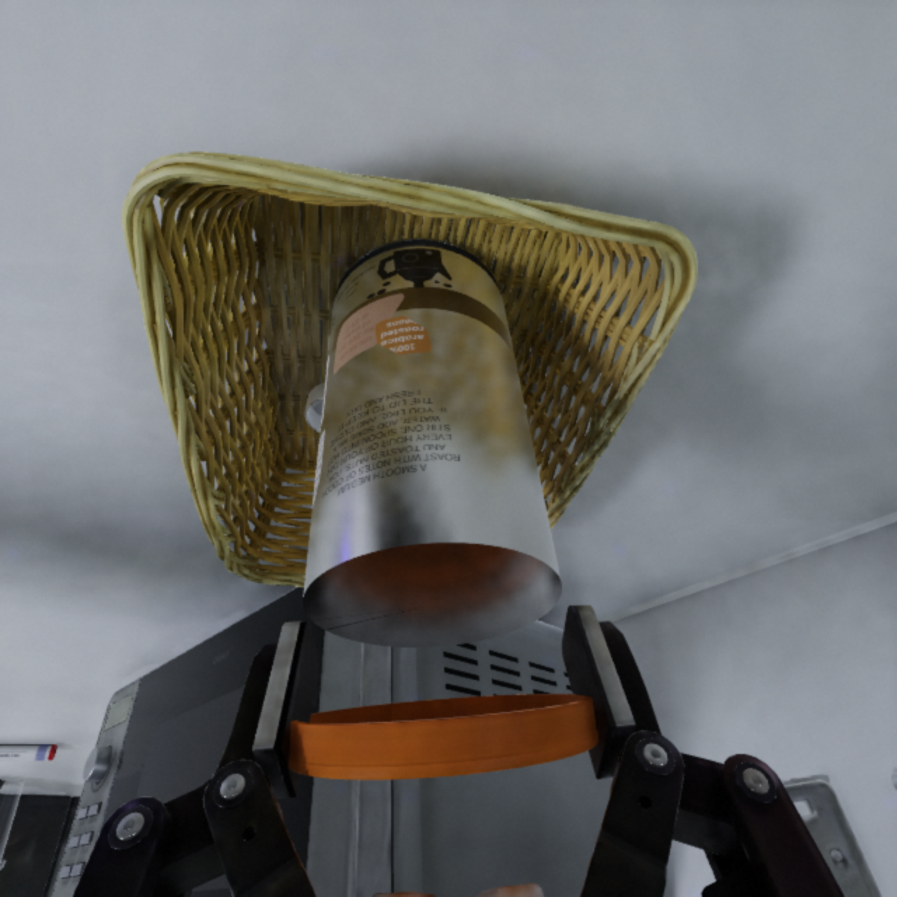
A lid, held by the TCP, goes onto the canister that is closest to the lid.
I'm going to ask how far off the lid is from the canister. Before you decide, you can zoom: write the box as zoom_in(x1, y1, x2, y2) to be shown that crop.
zoom_in(240, 450, 670, 880)
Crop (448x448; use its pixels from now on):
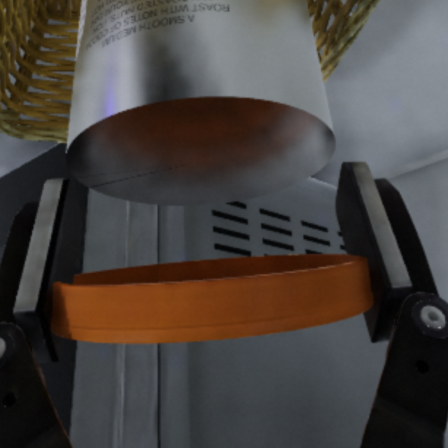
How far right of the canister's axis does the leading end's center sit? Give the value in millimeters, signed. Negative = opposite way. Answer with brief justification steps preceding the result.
Leading end at (210,267), canister at (202,161)
Gap along the axis ≈ 26.0 mm
Pushed straight on, it lands at (205,166)
Its miss has a component of 2.5 px right
Scale that way ≈ 3.65 px/mm
Offset = 2.5 / 3.65 = 0.7 mm
Final answer: 0.7
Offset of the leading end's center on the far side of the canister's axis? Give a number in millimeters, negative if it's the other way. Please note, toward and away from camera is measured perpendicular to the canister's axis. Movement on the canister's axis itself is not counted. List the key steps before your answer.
Leading end at (210,267), canister at (202,161)
Gap along the axis ≈ 26.0 mm
Pushed straight on, it lands at (205,166)
Its miss has a component of 5.2 px away from the camera
Scale that way ≈ 1.42 px/mm
Offset = 5.2 / 1.42 = 3.7 mm
Final answer: 3.7
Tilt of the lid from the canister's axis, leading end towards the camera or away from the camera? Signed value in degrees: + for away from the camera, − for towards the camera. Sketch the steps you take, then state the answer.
If it were straight, the lid would be seen about 77° from end-on
It's seen about 93° from end-on
Its tail end leans 93 - 77 = 16° away from the camera, so its leading end points towards the camera
Final answer: -16
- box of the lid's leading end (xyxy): [53, 253, 366, 285]
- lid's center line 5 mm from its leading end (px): (212,289)
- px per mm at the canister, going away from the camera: 1.4
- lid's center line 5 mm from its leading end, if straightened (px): (212,289)
